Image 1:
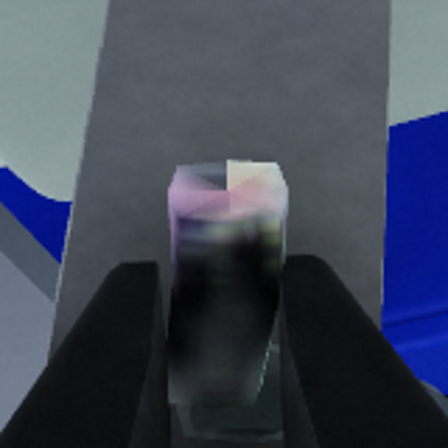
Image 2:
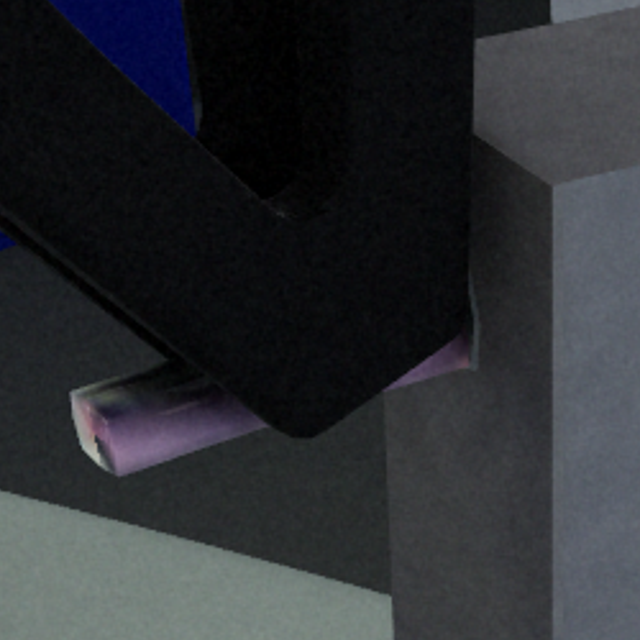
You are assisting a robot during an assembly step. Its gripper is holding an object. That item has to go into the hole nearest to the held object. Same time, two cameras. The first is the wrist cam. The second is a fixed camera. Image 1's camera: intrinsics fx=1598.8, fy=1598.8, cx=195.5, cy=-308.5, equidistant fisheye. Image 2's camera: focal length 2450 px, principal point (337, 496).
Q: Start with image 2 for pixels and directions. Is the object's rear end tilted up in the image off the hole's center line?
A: No
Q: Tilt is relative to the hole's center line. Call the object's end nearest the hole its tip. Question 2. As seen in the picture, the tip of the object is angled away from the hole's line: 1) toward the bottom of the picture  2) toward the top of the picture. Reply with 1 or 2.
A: 2
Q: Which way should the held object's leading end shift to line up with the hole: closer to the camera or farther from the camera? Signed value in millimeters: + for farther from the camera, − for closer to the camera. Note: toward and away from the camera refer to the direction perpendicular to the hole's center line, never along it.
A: +2.9
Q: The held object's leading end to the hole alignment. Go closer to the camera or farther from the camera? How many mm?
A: Farther, 2.9 mm
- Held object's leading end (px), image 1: (212, 382)
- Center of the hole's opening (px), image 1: (254, 392)
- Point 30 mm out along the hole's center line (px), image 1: (284, 189)
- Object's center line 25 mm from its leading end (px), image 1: (227, 198)
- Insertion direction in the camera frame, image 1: [-0.03, 0.76, 0.64]
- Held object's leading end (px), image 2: (447, 324)
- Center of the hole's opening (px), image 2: (437, 302)
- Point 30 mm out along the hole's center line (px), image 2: (26, 402)
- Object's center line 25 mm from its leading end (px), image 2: (106, 430)
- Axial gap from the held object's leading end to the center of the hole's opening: 0.9 mm
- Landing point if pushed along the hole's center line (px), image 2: (459, 321)
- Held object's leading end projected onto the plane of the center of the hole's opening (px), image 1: (211, 387)
